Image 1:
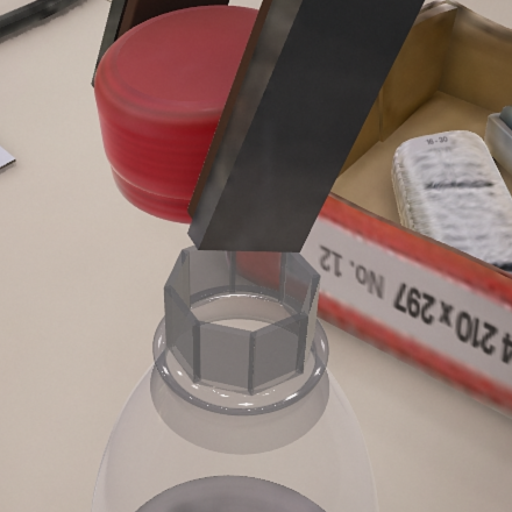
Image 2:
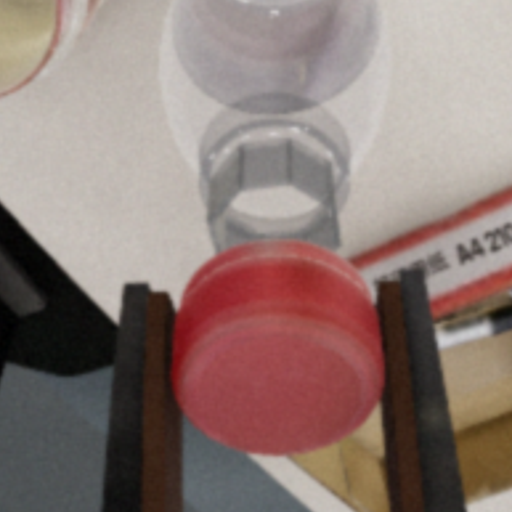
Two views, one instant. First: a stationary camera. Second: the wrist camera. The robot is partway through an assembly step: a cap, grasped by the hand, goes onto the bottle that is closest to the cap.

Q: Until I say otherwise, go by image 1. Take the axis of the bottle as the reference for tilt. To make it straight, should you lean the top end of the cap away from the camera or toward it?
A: away
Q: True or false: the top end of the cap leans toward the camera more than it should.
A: True
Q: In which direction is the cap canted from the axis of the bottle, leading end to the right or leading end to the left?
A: right
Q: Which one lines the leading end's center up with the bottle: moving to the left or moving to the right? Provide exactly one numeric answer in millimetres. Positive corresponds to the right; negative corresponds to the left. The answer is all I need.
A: 4.7
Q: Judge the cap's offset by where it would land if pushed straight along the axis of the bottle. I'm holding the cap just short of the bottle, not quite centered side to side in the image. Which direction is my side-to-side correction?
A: Rightward.
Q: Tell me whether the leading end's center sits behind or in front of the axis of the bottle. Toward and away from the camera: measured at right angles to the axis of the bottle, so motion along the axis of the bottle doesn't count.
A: in front
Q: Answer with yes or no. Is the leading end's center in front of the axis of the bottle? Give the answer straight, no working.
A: yes
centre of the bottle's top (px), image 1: (243, 281)
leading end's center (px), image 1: (216, 157)
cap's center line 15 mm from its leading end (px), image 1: (205, 72)
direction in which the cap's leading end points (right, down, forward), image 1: [0.09, 0.72, 0.69]
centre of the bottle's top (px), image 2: (274, 234)
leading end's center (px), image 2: (276, 317)
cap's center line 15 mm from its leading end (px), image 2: (278, 383)
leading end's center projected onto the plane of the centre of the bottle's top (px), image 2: (275, 214)
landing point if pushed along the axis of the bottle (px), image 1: (215, 287)
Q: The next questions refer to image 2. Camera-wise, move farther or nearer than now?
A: Farther
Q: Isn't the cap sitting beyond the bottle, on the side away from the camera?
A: No
